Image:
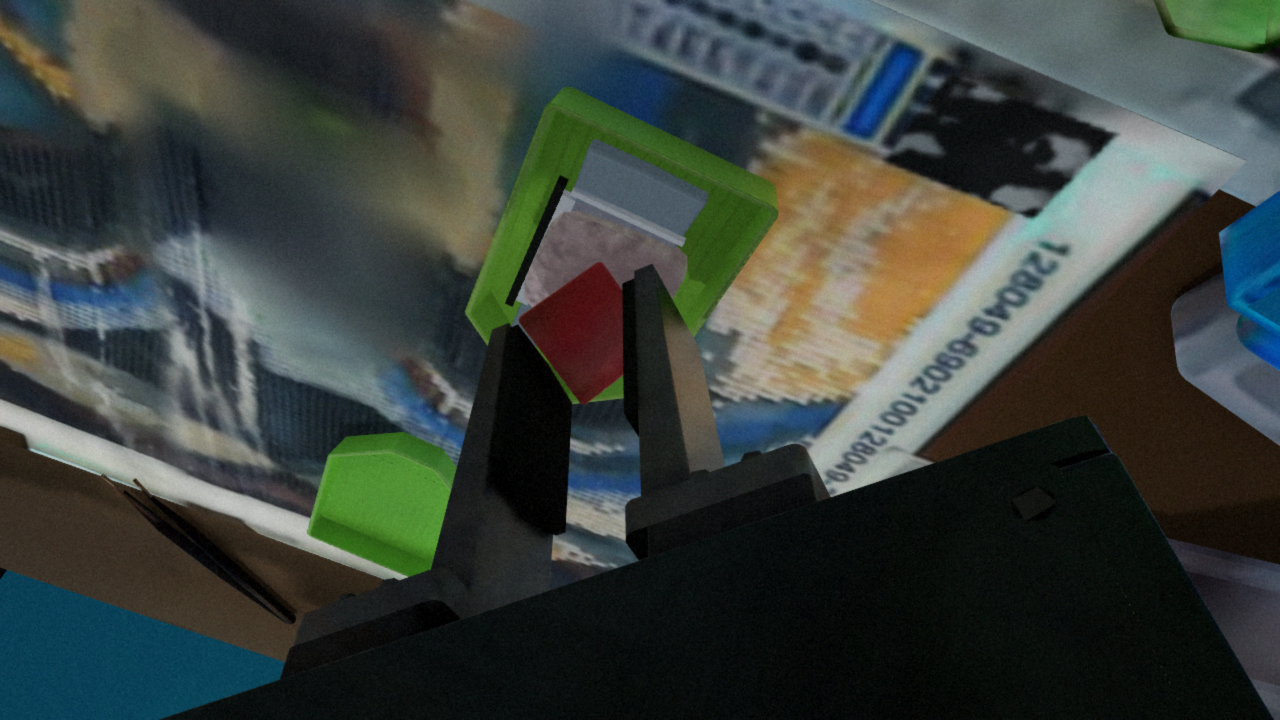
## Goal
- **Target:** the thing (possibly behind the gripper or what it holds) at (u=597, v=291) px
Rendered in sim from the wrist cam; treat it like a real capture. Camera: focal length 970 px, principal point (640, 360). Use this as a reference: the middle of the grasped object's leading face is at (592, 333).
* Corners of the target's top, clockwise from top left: (559, 218), (684, 275), (630, 355), (519, 306)
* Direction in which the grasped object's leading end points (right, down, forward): [0.10, -0.40, 0.91]
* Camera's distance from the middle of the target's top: 21.3 cm
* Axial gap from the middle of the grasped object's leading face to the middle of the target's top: 11.4 mm
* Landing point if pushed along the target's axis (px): (606, 294)
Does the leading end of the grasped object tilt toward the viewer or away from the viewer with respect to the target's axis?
Away
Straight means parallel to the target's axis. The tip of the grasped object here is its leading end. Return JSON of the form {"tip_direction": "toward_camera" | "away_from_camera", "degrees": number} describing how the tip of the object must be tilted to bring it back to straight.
{"tip_direction": "toward_camera", "degrees": 29}
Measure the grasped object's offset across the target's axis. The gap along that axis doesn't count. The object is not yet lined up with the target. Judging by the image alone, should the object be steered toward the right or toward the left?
Toward the left
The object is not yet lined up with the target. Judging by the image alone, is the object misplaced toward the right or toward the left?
Toward the right
